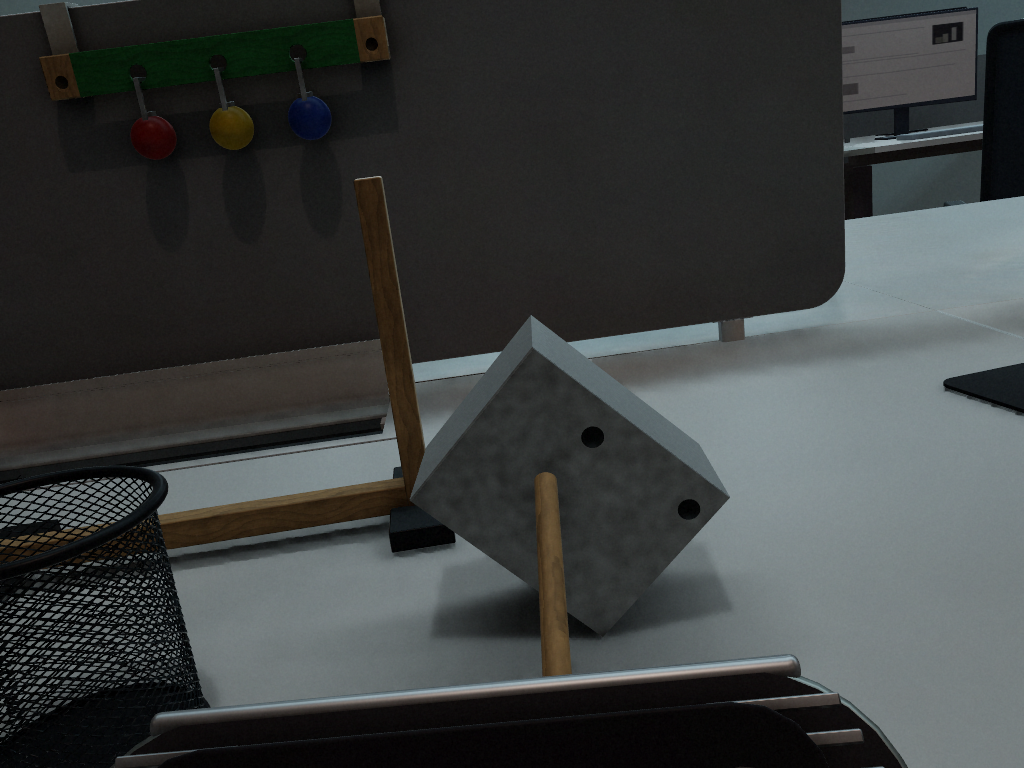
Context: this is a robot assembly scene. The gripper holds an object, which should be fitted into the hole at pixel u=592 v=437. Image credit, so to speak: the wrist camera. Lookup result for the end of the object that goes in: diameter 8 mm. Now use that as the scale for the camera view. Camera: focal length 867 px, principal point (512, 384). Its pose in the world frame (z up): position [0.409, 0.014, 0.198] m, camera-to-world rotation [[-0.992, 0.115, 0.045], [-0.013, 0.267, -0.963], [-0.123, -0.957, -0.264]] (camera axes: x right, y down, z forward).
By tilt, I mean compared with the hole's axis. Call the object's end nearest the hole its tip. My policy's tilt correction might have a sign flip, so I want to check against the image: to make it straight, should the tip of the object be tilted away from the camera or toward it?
The tip should be tilted away from the camera.

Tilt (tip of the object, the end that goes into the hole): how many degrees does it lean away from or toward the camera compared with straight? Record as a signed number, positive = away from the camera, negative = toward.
-17°

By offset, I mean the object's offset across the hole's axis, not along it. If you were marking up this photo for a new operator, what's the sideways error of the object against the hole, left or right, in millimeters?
Left, 19.3 mm

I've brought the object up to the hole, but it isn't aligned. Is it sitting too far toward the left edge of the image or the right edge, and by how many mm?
The left edge, 19.3 mm

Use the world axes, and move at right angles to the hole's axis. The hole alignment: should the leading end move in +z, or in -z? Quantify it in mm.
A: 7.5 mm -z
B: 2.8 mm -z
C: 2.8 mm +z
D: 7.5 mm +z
C

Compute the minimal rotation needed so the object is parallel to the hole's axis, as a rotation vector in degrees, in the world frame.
[17, 0, 1]

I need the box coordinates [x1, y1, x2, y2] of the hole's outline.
[581, 426, 604, 448]

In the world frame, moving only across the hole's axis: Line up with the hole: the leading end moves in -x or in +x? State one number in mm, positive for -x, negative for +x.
19.3

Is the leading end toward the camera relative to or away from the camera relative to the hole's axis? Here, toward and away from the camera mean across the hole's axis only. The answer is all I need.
away

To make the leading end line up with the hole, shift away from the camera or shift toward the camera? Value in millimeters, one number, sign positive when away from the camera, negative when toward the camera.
-2.2

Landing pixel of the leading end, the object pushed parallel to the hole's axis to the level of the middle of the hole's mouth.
(543, 449)

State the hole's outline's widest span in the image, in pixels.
23

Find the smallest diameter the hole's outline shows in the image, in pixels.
21

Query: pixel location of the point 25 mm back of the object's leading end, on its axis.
(548, 527)

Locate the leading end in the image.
(545, 479)

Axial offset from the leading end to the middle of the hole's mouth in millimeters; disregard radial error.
30.2 mm
